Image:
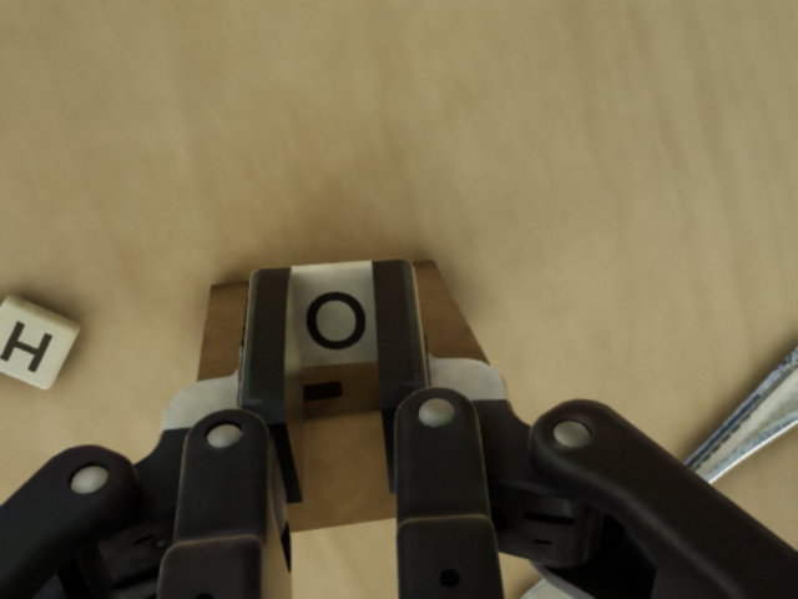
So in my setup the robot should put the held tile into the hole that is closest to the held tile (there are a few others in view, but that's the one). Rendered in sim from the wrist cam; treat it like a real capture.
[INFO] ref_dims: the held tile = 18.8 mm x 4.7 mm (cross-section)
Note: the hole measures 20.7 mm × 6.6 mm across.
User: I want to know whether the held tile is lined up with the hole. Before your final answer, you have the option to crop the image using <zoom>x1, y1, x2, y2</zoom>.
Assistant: <zoom>120, 130, 490, 500</zoom>
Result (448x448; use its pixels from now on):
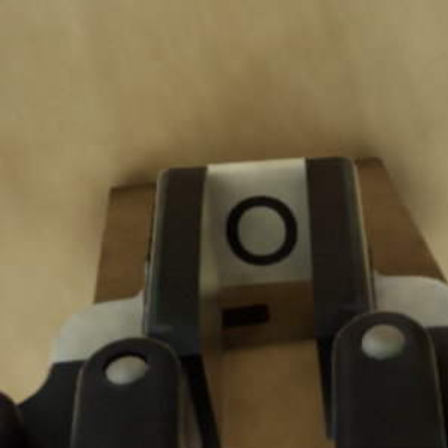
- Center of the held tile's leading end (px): (266, 278)
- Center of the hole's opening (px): (203, 321)
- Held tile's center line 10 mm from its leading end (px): (260, 219)
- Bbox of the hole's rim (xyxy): [136, 303, 271, 339]
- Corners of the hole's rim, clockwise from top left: (137, 319), (267, 303), (271, 322), (136, 339)
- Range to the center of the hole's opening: 17.5 cm
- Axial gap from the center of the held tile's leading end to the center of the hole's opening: 5.3 mm
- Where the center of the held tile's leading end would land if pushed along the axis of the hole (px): (269, 308)
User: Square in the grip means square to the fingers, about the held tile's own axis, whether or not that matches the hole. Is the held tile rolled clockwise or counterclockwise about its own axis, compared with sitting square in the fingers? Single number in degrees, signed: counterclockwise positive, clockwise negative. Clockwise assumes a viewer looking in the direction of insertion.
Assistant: -1
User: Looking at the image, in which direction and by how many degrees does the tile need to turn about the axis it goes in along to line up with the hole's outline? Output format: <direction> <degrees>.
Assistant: counterclockwise 6
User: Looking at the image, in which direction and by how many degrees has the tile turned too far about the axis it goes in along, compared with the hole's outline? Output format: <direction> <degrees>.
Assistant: clockwise 6
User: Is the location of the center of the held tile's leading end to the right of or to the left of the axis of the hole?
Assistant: Right
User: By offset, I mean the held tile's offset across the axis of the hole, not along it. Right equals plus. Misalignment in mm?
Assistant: 10.5 mm
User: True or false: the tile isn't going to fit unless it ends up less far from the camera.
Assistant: True
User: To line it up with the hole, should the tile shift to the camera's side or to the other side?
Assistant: the camera's side
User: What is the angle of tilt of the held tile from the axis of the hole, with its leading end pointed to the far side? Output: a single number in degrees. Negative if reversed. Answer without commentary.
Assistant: -1
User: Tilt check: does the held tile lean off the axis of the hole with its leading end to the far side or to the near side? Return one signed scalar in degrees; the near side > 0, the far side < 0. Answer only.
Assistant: 1
